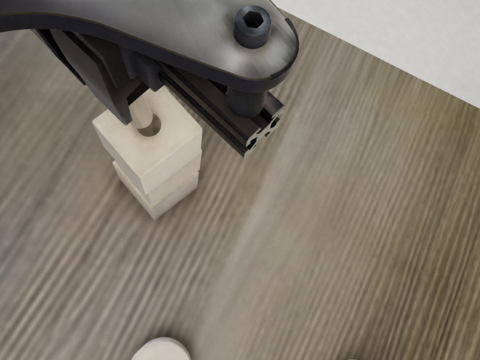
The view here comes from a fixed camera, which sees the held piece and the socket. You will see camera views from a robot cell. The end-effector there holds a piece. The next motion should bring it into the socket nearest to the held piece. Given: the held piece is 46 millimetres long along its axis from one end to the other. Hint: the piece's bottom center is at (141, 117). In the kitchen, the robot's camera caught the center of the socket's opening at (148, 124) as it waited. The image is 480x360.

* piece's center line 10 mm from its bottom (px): (135, 107)
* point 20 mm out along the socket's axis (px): (144, 100)
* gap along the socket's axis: 4.3 mm
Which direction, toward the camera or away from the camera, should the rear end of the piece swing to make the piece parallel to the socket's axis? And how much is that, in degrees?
1 degree away
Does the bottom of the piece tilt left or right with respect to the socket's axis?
right
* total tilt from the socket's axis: 7 degrees
